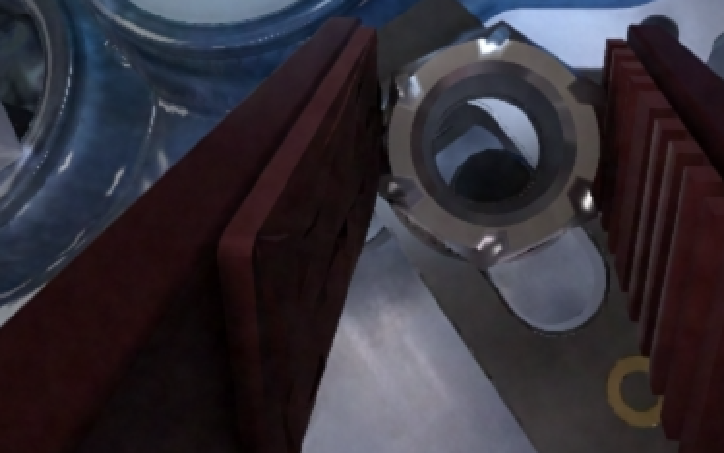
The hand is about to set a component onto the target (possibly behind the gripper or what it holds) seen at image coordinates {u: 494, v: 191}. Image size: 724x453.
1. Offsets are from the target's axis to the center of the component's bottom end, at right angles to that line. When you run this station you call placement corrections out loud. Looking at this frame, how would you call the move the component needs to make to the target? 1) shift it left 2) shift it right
2
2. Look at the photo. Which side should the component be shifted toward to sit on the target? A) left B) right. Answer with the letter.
B
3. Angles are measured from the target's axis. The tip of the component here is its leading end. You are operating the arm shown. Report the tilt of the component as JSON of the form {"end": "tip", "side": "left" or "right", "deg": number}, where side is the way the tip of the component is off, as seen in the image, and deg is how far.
{"end": "tip", "side": "left", "deg": 4}
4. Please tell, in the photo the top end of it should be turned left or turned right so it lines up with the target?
left
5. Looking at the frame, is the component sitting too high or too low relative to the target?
Too high
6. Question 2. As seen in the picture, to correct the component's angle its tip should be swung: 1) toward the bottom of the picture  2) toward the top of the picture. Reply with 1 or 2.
1
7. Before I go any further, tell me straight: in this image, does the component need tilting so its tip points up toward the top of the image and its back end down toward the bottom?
No
